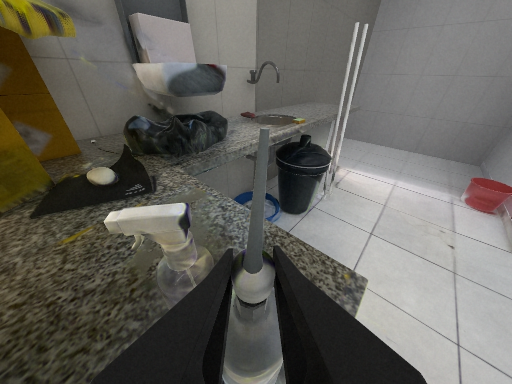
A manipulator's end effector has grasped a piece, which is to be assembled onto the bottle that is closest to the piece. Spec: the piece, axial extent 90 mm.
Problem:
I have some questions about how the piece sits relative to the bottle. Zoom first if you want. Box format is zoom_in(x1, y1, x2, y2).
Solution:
zoom_in(170, 160, 350, 340)
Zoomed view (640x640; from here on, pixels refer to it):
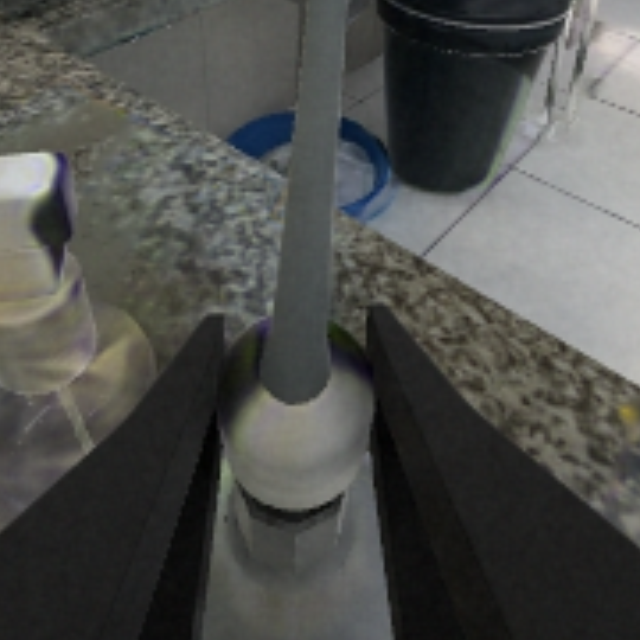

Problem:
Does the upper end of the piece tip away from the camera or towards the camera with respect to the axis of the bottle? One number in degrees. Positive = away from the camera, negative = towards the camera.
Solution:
-10.1

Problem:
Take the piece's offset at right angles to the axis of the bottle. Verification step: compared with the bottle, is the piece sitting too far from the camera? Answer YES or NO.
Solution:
YES

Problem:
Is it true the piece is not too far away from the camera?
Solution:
No

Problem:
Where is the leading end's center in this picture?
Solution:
(295,428)

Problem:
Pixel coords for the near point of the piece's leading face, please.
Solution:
(293,510)

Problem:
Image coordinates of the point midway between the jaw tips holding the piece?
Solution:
(295,337)

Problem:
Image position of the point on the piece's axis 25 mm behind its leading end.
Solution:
(295,363)

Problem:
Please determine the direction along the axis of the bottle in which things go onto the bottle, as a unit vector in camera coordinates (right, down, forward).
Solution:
[-0.03, 0.83, 0.55]

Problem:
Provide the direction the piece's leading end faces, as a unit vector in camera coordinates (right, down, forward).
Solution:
[-0.01, 0.72, 0.69]

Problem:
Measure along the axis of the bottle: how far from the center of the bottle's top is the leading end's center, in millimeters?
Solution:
4.0 mm

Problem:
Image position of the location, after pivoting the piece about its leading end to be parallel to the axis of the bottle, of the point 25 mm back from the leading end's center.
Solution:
(298,336)

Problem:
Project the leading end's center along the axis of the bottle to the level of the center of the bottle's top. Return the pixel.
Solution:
(295,441)

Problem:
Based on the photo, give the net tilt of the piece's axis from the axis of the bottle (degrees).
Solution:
10.1
